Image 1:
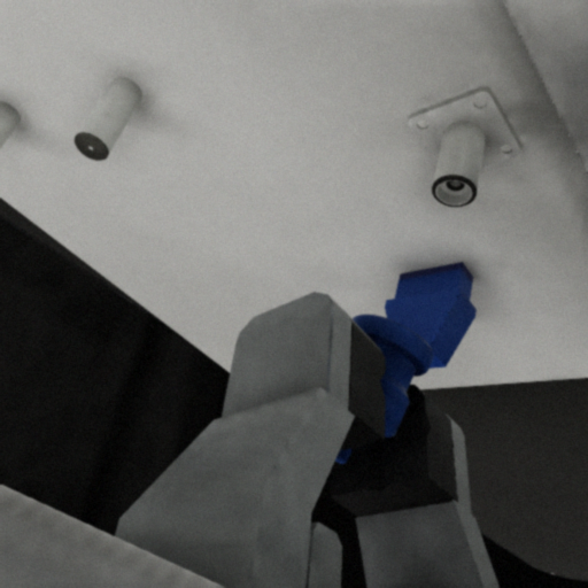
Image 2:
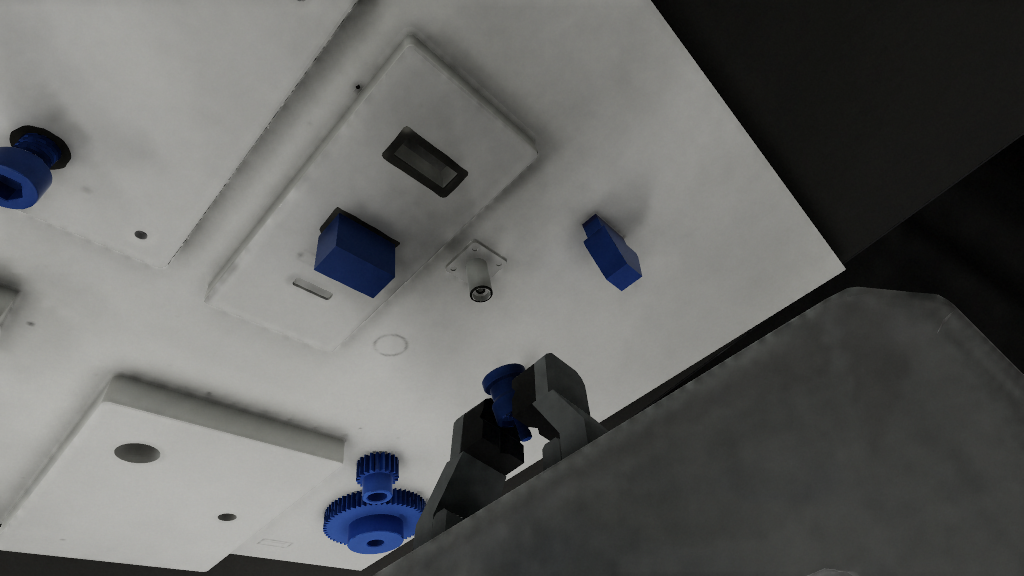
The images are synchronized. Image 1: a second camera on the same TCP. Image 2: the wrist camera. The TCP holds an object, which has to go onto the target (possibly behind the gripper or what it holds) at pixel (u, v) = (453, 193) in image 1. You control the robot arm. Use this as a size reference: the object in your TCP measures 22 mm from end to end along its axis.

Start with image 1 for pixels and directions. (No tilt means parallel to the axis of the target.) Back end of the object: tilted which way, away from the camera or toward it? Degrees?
Away from the camera, 9°

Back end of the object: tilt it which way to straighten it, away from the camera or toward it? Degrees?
Toward the camera, 9°
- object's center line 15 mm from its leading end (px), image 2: (519, 416)

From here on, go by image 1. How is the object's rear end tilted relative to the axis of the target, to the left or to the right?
left

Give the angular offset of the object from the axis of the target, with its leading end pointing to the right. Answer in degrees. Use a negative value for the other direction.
12
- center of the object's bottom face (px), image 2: (502, 375)
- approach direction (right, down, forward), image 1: [0.27, -0.81, 0.52]
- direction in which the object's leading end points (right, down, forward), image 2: [-0.35, -0.77, 0.53]
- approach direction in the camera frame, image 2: [-0.17, -0.69, 0.70]
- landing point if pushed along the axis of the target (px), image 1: (424, 194)
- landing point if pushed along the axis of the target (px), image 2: (489, 303)
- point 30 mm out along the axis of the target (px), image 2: (493, 360)
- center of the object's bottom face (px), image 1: (392, 337)
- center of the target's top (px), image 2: (481, 294)

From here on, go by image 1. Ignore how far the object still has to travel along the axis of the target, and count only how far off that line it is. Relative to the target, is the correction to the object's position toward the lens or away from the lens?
Toward the lens

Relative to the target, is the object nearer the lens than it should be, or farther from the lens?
Farther
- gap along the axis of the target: 32.6 mm
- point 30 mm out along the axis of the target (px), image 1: (428, 325)

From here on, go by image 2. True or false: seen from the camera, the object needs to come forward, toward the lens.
True

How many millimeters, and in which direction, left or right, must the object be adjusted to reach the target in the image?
2.2 mm, left

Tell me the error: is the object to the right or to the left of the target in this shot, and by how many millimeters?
To the right, 2.2 millimeters
